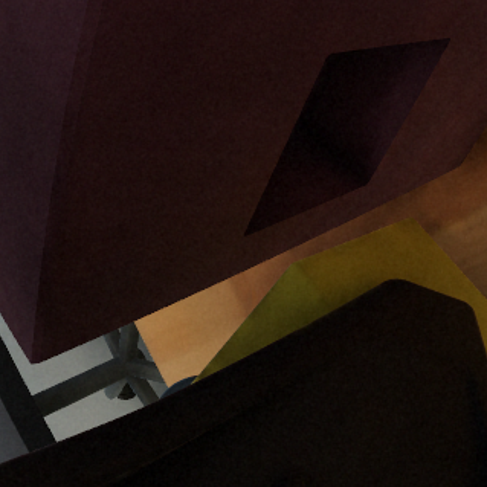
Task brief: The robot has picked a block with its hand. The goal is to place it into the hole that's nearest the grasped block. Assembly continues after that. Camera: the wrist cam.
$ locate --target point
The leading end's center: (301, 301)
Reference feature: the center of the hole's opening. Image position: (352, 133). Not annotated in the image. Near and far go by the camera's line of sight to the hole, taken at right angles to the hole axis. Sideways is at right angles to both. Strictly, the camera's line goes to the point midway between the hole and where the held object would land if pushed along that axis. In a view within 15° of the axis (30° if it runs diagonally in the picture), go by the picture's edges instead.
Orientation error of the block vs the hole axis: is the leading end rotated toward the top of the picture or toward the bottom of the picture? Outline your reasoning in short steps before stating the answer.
Leading end at (301, 301)
10 mm back along its center line: (346, 356)
If it were straight, that would be at (350, 352)
The difference has a component of 5.8 px toward the bottom of the picture
At about 7.21 px/mm, that's 5.8 / 7.21 = 0.8 mm
Its rear end leans asin(0.8 / 10) = 5° that way, so its leading end points toward the top of the picture
Answer: Up

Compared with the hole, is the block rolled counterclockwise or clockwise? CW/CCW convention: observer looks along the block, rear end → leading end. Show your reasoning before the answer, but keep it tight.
Across its leading end, its midline runs from (253, 355) to (360, 234)
Matched to the hole, that would run from (262, 350) to (351, 238)
So it's rolled about 8° clockwise
Answer: Clockwise

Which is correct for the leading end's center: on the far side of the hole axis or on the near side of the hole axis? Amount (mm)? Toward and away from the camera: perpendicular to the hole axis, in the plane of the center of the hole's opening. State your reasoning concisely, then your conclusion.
Leading end at (301, 301), hole at (352, 133)
Gap along the axis ≈ 13.4 mm
Pushed straight in, it lands at (242, 237)
Its miss has a component of 5.7 px to the near side
Scale that way ≈ 2.57 px/mm
Offset = 5.7 / 2.57 = 2.2 mm
Answer: 2.2 mm to the near side

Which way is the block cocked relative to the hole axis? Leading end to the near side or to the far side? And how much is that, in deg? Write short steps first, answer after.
If it were straight, the block would be seen about 75° from end-on
It's seen about 78° from end-on
Its rear end leans 78 - 75 = 3° to the far side, so its leading end points to the near side
Answer: 3° to the near side
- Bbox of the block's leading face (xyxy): [184, 214, 412, 388]
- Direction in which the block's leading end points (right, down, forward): [-0.60, -0.70, 0.38]
